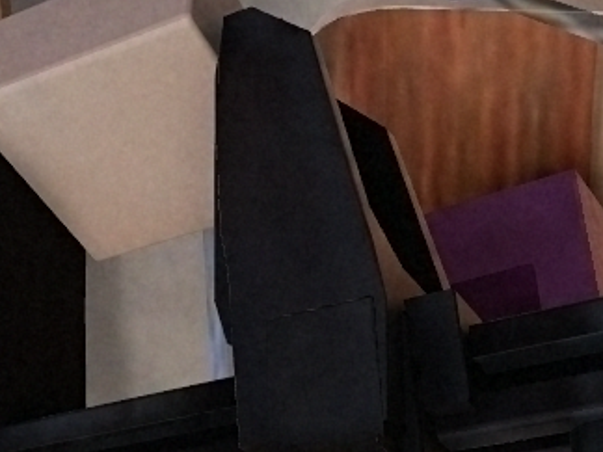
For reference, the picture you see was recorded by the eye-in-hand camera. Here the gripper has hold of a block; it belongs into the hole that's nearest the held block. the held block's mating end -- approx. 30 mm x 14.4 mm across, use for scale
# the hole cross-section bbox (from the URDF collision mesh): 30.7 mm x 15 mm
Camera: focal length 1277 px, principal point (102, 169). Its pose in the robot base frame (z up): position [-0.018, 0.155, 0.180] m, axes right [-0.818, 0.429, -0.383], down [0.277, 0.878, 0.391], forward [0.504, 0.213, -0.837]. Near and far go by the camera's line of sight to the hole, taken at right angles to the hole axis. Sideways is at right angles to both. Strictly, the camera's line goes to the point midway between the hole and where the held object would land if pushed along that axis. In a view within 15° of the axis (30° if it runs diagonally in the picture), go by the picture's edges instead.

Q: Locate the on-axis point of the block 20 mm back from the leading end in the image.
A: (123, 85)
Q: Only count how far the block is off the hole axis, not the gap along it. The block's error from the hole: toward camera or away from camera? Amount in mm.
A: Away from camera, 15.3 mm.
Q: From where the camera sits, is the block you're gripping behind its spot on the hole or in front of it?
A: Behind
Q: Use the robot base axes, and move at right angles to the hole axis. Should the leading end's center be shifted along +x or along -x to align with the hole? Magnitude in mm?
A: 13.8 mm -x
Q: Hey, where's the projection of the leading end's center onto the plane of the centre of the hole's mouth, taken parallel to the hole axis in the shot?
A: (333, 307)
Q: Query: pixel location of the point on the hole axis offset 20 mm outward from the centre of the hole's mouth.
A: (360, 275)
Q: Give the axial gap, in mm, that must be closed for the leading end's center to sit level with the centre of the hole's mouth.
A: 34.3 mm
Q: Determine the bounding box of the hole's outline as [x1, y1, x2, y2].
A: [322, 262, 550, 416]
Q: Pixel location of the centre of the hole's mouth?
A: (428, 341)
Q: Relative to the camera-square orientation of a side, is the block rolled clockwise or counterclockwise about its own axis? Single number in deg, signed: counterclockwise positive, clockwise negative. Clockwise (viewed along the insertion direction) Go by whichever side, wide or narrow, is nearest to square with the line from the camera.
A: -30.4
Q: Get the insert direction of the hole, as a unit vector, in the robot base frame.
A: [-0.02, 0.82, -0.57]
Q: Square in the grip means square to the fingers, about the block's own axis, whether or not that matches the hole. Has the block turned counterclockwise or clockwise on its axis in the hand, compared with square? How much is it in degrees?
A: 0.9 degrees counterclockwise
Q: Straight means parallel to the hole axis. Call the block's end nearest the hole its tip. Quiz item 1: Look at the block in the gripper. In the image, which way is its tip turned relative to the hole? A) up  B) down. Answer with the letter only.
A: B
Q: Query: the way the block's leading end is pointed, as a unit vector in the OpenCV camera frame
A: [0.52, 0.62, 0.58]
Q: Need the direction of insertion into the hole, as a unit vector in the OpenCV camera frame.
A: [0.58, 0.49, 0.65]
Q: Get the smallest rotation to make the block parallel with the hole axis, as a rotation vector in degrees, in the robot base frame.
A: [-9, 2, 3]
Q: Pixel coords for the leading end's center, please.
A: (204, 191)
